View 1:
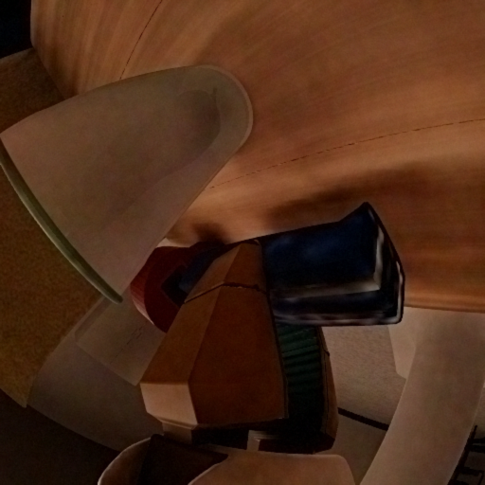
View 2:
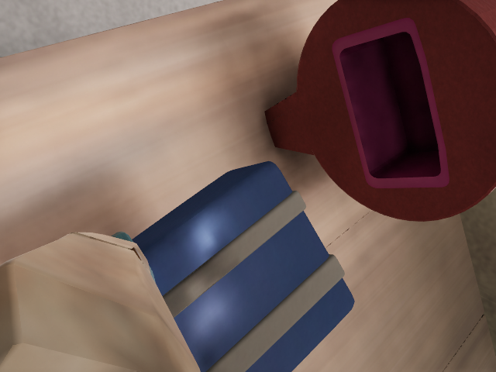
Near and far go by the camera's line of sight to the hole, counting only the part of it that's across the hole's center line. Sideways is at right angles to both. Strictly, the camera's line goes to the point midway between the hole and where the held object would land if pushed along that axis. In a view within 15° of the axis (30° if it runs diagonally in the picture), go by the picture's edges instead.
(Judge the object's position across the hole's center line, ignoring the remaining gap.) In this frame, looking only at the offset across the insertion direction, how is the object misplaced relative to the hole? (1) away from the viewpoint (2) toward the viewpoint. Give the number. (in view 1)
2

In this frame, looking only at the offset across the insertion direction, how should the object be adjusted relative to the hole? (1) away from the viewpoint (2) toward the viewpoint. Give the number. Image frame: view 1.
1

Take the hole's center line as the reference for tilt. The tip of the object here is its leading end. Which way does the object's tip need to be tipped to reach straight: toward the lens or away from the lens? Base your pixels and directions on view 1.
Toward the lens, by 6.3°.

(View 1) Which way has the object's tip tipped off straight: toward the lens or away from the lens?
Away from the lens, by 6.3°.

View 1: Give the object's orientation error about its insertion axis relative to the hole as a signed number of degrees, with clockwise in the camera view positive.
-8.6°

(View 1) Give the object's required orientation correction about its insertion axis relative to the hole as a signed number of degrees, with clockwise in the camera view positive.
8.6°

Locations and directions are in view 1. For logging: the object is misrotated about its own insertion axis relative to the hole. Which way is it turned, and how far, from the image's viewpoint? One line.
counterclockwise 8.6 degrees

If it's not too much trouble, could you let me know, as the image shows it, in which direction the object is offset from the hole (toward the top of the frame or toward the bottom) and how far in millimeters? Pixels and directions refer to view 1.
Toward the top of the frame, 10.7 mm

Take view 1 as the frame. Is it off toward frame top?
Yes

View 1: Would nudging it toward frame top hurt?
Yes

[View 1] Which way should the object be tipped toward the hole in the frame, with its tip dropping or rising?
rising

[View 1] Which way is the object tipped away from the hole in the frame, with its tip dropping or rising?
dropping
